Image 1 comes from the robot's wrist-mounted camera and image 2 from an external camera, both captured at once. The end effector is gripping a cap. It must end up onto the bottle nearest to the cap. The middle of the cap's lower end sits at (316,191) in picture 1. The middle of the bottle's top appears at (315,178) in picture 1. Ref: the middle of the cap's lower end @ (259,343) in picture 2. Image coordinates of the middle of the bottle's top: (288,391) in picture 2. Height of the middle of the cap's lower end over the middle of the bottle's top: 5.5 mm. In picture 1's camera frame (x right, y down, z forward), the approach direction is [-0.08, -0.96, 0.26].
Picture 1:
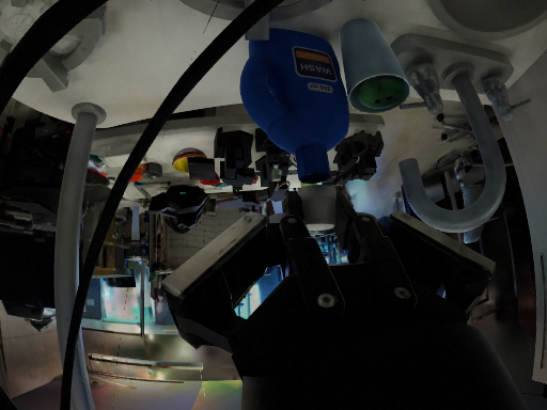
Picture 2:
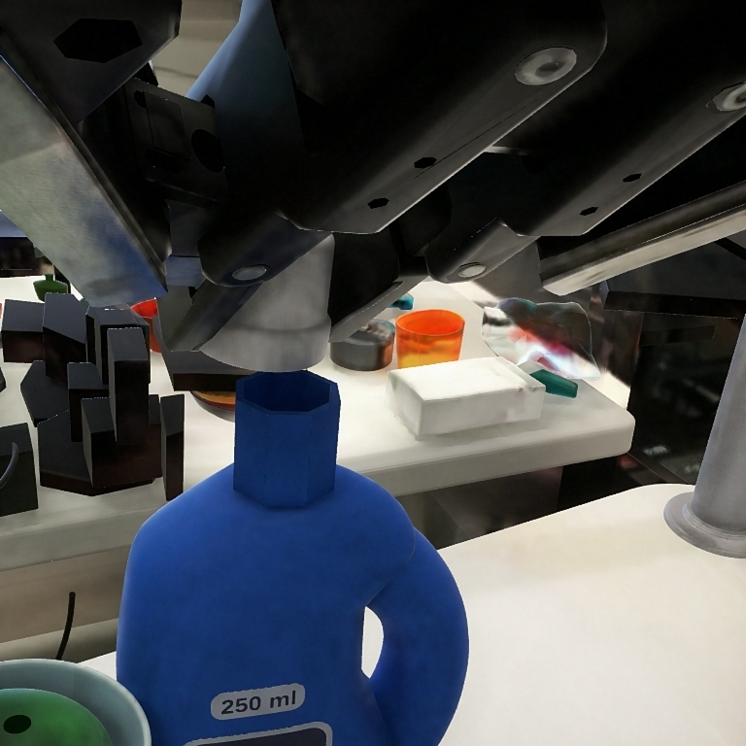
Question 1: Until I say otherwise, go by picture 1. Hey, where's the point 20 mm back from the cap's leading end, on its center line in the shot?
(317,222)

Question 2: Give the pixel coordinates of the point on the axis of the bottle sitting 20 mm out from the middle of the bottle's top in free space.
(319,210)

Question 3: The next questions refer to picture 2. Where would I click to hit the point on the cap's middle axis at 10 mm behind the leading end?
(266,293)

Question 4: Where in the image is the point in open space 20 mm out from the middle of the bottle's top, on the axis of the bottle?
(293,287)

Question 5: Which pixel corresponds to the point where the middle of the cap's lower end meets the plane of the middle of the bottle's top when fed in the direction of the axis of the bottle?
(258,370)

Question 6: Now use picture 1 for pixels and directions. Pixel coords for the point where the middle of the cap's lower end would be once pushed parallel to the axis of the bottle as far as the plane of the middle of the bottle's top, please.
(315,183)

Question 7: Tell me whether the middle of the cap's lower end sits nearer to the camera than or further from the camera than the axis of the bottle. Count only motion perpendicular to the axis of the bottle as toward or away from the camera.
further

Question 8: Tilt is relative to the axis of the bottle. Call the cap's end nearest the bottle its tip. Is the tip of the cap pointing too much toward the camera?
No

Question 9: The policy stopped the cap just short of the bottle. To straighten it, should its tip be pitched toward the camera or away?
Its tip should be pitched toward the camera.

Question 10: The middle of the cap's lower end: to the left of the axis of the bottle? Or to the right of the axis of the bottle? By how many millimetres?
left, 0.5 mm

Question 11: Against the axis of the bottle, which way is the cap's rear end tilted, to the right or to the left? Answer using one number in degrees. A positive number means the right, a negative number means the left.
-4

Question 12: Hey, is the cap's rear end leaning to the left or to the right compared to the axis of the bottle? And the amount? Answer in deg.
left, 4°

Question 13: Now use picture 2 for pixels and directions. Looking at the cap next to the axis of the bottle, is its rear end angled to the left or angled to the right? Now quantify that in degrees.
right, 5°

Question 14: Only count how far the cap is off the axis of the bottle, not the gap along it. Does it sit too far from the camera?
Yes.

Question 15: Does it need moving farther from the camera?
No.
